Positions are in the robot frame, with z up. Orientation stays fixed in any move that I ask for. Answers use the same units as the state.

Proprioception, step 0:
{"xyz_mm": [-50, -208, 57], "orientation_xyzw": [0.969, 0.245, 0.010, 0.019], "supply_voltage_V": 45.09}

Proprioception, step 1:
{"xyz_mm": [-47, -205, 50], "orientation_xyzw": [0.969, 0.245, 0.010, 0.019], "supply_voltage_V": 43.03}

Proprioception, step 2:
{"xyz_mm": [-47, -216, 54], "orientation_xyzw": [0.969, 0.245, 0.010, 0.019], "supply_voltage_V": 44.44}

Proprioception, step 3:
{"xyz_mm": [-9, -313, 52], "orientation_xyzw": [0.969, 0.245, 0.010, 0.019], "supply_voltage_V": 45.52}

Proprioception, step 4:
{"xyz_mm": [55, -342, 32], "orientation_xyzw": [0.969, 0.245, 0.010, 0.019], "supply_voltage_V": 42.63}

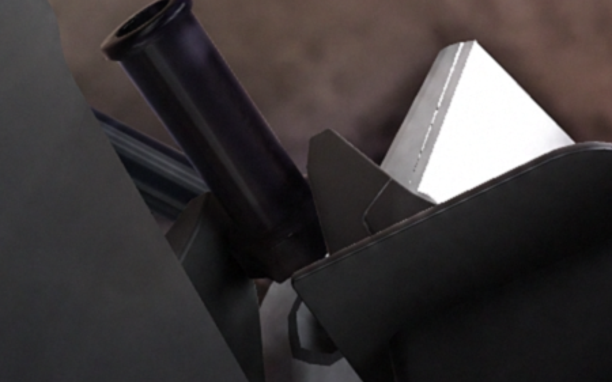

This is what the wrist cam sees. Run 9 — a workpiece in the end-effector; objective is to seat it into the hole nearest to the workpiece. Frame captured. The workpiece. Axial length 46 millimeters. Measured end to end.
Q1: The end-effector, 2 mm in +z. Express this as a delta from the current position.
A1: [0, 0, 2]

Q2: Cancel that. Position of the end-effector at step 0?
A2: [-50, -208, 57]
